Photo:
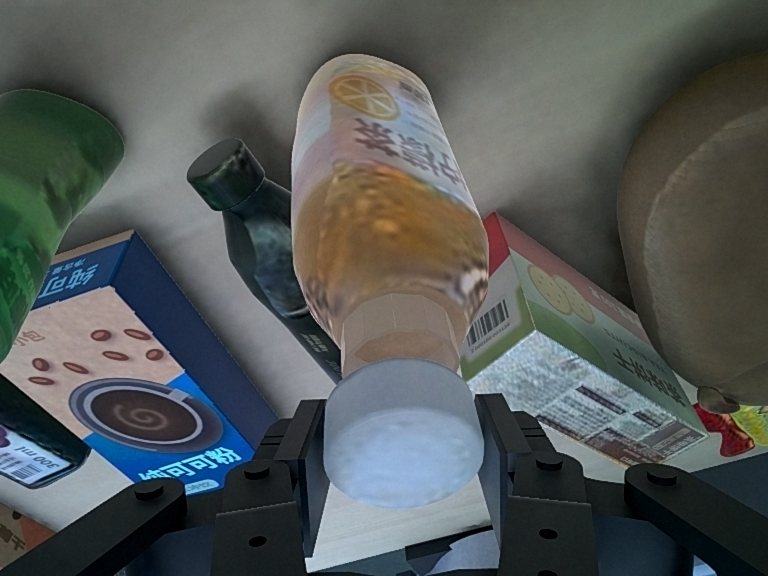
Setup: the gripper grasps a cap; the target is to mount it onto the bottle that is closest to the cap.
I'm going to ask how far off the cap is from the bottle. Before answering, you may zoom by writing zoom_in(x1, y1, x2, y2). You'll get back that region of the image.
zoom_in(310, 240, 560, 490)
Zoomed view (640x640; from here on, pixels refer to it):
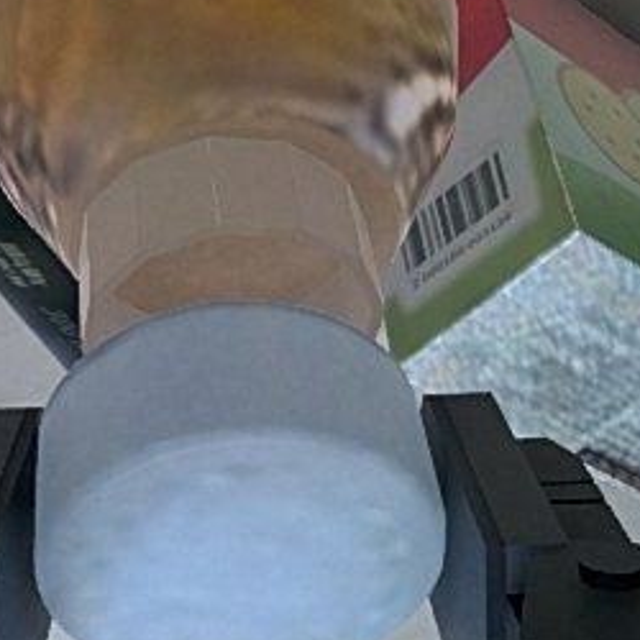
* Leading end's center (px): (228, 436)
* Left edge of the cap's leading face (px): (38, 457)
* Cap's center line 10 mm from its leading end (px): (236, 514)
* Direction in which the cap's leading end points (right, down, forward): [-0.06, -0.59, 0.81]
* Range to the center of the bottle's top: 16.4 cm
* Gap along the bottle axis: 14 mm
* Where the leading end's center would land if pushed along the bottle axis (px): (217, 332)
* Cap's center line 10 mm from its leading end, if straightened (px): (237, 520)
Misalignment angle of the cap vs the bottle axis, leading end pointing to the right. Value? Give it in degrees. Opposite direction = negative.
0
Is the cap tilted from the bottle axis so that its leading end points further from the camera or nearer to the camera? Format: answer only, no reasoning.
Further
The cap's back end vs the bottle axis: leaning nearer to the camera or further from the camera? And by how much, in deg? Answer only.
5° nearer
